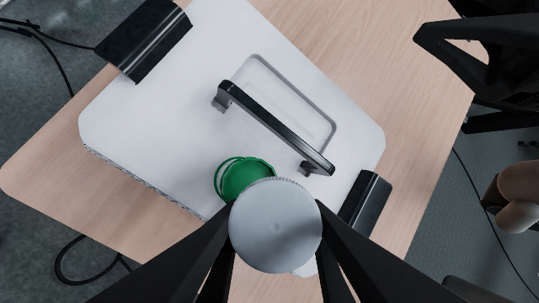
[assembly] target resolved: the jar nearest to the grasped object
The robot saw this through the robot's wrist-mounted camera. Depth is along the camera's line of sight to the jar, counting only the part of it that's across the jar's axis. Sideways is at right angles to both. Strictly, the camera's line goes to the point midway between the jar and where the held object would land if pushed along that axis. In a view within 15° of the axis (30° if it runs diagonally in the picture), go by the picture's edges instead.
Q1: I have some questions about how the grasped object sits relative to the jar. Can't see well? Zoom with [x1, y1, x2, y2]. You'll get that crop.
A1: [190, 90, 370, 270]
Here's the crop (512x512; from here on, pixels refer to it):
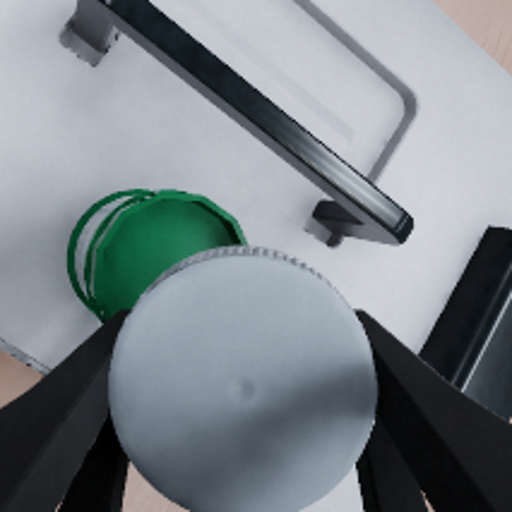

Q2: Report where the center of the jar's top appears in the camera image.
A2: [177, 274]

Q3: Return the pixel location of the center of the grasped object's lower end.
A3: [242, 369]

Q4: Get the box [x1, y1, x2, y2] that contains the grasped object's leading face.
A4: [118, 245, 367, 492]

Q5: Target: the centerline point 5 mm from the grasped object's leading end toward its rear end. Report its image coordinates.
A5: [241, 380]

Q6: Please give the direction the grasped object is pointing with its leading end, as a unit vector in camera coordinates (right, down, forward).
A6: [0.04, -0.01, 1.00]

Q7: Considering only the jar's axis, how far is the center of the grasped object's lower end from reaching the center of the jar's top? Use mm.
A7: 29.7 mm

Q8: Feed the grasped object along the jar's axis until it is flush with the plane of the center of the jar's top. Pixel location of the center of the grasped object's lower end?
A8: [193, 333]

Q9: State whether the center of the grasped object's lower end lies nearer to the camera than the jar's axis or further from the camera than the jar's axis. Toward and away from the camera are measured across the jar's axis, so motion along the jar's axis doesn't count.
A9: further

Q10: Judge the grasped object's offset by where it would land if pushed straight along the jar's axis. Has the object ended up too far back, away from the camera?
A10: Yes

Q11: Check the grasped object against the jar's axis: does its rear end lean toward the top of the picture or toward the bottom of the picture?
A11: down

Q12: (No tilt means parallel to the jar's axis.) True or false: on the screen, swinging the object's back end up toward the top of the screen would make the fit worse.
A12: False

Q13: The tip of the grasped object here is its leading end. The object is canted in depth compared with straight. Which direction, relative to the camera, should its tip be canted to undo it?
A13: Toward the camera

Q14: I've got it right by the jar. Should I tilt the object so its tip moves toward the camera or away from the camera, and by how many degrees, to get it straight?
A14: Tip toward the camera, 16°

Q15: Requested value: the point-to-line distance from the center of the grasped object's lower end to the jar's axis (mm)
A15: 13.2 mm
